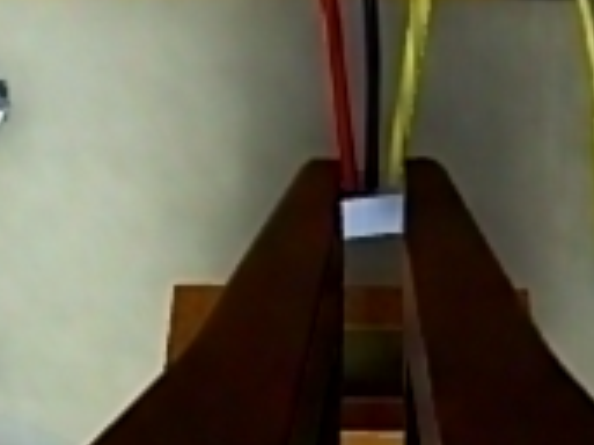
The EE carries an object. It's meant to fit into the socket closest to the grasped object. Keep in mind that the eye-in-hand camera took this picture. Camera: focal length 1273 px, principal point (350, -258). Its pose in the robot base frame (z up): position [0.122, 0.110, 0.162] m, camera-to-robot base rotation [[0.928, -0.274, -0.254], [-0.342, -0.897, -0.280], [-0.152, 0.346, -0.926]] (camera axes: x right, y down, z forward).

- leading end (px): (370, 223)
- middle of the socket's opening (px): (362, 362)
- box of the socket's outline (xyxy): [303, 329, 423, 397]
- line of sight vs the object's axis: 31°
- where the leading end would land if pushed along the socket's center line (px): (364, 313)
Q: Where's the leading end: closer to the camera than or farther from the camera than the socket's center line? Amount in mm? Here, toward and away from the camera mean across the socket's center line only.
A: farther, 4.8 mm
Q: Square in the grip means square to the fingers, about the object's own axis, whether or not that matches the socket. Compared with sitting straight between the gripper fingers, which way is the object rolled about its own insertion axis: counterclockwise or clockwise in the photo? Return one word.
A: counterclockwise
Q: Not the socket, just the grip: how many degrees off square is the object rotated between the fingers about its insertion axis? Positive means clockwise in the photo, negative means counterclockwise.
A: -9°
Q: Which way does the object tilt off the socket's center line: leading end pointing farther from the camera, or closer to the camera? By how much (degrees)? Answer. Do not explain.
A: farther, 1°
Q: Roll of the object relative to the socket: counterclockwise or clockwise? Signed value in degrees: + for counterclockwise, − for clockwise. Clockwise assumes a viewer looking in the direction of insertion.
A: +7
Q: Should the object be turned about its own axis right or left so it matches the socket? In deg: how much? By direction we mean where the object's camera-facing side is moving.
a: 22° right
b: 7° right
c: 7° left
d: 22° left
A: c
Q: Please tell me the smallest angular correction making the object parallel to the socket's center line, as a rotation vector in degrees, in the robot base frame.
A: [-1, 1, -1]
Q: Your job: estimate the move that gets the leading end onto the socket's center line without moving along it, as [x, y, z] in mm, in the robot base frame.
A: [0.0, -1.4, 4.6]
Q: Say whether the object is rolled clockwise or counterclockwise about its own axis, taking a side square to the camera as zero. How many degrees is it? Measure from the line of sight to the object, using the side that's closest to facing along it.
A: counterclockwise, 10°
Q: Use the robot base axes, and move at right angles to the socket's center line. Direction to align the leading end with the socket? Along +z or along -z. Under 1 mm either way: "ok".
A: +z
